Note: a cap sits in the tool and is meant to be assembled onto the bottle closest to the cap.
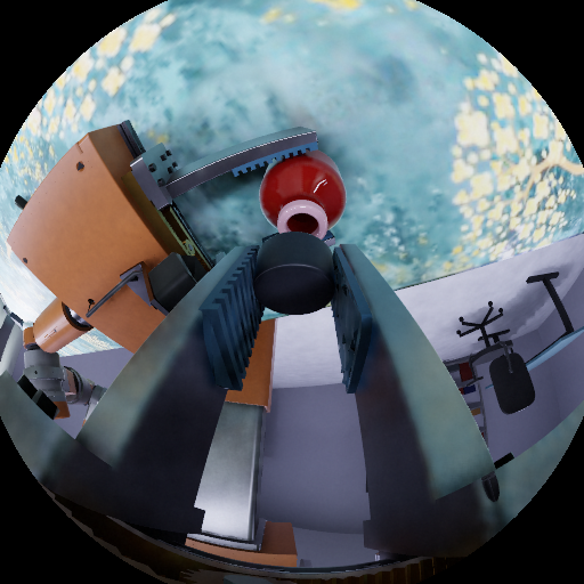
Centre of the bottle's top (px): [302, 228]
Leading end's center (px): [295, 261]
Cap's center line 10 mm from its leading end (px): [293, 284]
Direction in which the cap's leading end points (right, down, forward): [0.04, -0.78, 0.62]
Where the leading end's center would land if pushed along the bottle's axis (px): [296, 222]
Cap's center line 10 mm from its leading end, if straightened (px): [293, 284]
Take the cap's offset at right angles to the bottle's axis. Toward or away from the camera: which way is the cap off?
Toward the camera
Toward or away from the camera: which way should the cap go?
Away from the camera
